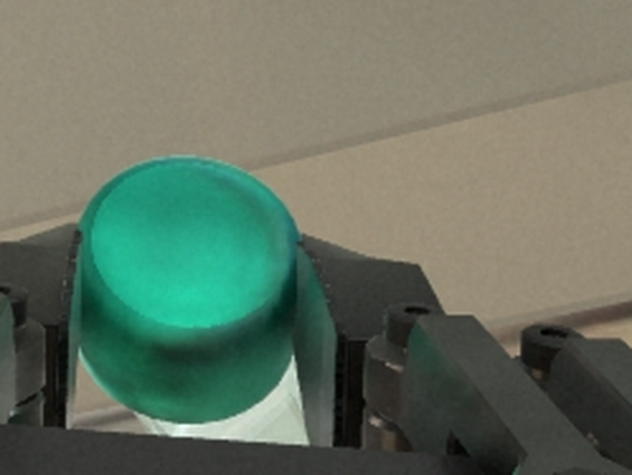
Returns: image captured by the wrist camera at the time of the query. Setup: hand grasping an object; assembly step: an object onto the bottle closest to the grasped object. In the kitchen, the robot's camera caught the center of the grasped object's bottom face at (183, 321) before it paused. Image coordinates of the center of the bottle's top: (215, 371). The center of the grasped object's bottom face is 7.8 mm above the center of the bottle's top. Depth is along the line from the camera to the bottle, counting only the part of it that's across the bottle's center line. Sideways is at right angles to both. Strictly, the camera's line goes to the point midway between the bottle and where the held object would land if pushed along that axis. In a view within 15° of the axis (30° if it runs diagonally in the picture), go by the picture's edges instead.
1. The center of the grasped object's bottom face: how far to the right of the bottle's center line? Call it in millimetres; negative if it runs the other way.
0
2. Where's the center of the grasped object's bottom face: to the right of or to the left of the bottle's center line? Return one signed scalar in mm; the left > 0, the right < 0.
0
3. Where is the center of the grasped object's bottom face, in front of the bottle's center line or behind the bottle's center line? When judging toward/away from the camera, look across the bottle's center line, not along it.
behind
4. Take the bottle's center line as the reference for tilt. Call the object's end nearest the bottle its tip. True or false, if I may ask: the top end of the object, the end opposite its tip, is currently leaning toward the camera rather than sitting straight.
True
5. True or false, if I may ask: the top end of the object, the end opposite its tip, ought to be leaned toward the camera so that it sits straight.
False
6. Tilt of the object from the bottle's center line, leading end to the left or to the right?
left
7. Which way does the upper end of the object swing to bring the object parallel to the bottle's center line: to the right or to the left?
left
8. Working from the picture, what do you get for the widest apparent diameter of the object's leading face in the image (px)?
226 px
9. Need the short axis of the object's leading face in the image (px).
195 px
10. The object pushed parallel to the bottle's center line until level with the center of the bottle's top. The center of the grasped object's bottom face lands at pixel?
(202, 354)
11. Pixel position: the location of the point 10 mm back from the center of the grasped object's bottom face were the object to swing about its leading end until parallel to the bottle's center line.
(158, 277)
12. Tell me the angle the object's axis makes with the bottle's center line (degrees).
22°
